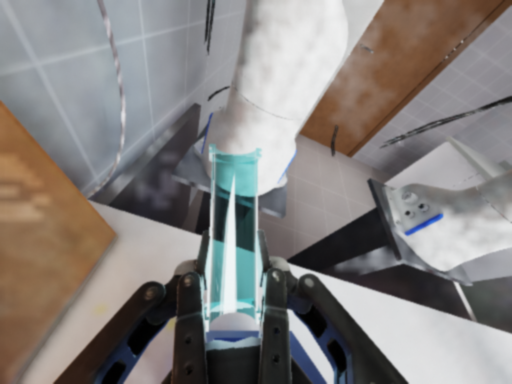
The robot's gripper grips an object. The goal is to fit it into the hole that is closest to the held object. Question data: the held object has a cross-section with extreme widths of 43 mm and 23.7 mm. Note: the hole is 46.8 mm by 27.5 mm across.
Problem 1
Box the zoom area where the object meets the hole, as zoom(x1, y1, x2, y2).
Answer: zoom(90, 104, 370, 384)
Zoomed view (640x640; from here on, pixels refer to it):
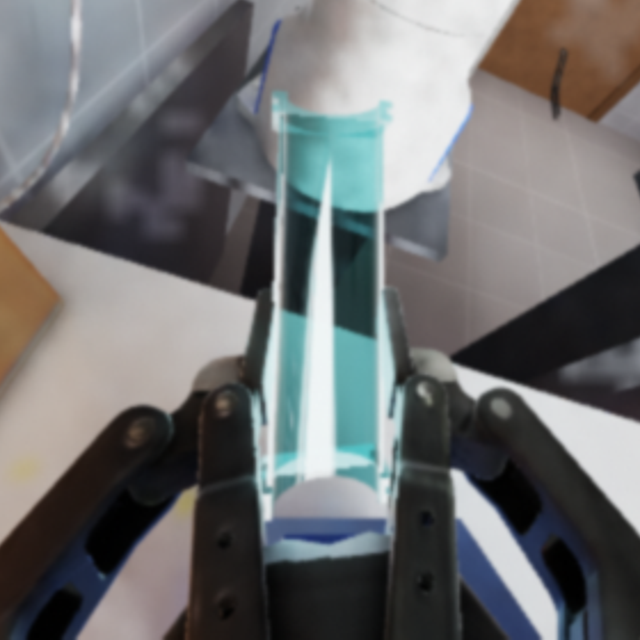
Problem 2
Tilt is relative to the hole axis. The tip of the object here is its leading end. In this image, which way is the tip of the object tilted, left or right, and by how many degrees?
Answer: Right, 11.2 degrees
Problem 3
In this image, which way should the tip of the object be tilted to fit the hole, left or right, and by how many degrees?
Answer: Left, 11.2 degrees
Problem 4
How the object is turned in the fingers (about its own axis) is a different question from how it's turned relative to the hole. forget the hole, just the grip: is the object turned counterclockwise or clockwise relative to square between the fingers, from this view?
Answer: counterclockwise
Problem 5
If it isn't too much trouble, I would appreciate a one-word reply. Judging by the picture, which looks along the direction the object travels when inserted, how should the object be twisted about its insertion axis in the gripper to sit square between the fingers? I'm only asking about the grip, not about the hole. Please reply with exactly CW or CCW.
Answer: CW
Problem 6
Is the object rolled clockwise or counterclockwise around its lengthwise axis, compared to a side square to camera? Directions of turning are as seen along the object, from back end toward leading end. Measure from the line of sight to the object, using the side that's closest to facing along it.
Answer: counterclockwise
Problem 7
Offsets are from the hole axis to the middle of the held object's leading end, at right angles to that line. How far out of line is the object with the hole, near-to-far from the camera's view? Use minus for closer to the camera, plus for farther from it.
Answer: +2 mm
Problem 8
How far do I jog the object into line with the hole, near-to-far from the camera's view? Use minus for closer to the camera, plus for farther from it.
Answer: -2 mm
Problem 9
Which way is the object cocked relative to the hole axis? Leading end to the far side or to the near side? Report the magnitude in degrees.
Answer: 0.1° to the near side
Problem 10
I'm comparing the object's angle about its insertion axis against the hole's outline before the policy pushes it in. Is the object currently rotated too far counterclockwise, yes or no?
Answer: No.
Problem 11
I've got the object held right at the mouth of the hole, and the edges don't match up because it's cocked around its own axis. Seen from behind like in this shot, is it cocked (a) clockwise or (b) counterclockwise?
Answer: a
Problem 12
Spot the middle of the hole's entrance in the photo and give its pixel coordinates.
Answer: x=355, y=565
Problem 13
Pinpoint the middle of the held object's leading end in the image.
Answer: x=323, y=489
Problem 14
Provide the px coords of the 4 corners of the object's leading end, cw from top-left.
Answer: x=260, y=478, x=377, y=464, x=393, y=501, x=255, y=522
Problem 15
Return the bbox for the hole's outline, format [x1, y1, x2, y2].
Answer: [281, 533, 437, 608]
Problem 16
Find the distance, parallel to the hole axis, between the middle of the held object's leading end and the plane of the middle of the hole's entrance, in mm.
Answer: 19 mm
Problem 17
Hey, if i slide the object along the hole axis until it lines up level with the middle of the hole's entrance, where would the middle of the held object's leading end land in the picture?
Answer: x=311, y=549
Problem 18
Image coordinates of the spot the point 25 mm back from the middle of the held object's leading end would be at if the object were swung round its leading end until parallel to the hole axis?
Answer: x=339, y=414
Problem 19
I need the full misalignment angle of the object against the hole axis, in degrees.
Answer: 11.2
